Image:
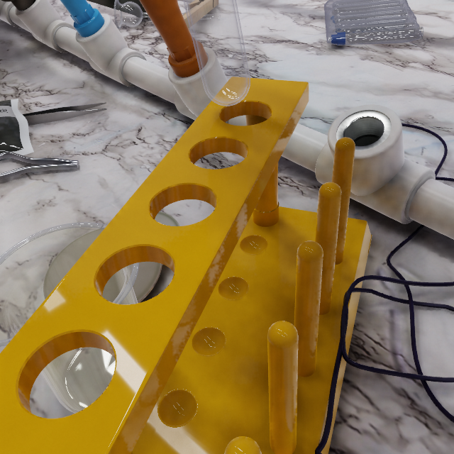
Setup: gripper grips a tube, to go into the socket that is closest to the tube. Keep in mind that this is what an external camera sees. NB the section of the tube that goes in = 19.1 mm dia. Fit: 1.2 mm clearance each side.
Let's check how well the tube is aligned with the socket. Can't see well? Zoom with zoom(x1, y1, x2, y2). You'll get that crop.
zoom(150, 10, 310, 170)
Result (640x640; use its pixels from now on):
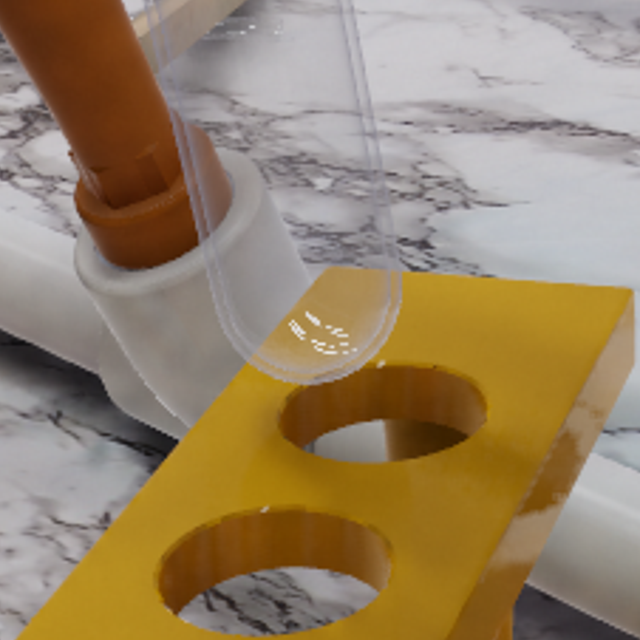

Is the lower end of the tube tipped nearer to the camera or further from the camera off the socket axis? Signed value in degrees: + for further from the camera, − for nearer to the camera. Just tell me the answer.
-11.1

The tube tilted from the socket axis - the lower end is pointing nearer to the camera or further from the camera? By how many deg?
nearer, 11.1 degrees

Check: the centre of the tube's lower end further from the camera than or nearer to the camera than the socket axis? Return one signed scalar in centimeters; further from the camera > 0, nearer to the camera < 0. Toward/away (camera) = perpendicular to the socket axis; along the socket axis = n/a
0.14
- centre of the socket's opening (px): (383, 410)
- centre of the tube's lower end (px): (327, 378)
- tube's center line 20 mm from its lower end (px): (286, 183)
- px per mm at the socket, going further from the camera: 4.4
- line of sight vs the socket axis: 62.9 degrees
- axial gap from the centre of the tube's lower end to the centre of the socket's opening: 0.34 cm
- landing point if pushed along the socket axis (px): (329, 408)
